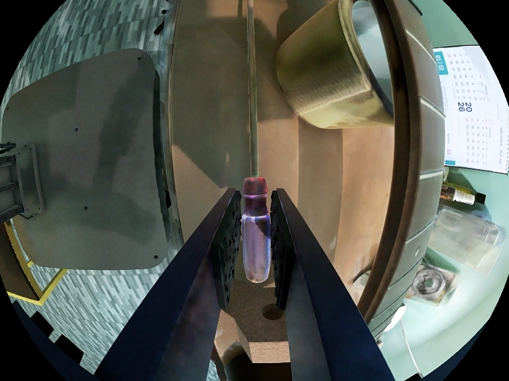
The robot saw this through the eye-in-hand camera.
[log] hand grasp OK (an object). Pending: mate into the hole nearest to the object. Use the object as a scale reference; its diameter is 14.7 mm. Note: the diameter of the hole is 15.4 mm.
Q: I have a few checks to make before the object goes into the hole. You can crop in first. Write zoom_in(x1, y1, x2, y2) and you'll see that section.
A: zoom_in(170, 200, 330, 360)
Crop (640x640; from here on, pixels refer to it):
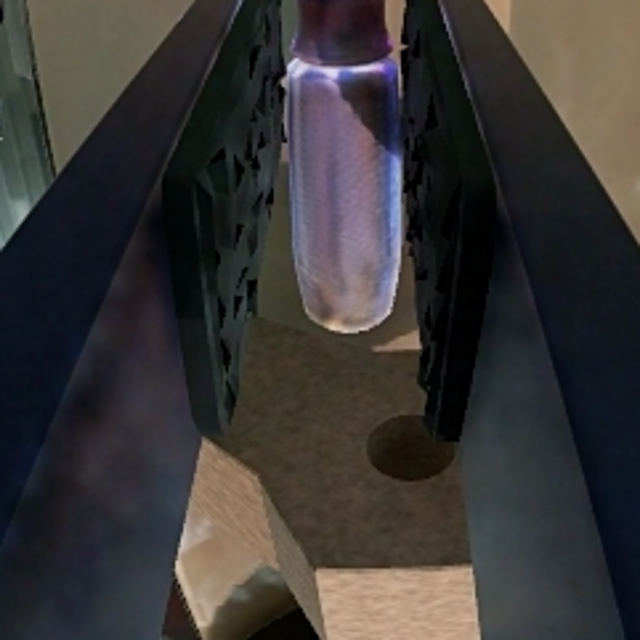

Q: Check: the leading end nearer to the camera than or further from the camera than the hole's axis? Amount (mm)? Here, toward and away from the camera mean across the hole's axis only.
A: nearer, 0.7 mm

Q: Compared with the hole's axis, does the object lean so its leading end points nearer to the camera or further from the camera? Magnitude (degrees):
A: nearer, 7°

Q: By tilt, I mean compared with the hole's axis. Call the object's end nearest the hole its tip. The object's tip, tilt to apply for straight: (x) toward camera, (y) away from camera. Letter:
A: y
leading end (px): (348, 312)
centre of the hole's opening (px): (411, 446)
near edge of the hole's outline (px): (413, 481)
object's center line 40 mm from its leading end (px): (342, 46)
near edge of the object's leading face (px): (347, 337)
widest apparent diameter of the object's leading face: 87 px
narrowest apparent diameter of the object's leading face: 48 px
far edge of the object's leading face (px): (349, 289)
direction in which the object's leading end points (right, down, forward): [0.03, 0.99, 0.14]
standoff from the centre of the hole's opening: 33.9 mm
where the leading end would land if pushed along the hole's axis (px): (357, 451)
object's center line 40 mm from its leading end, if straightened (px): (333, 58)
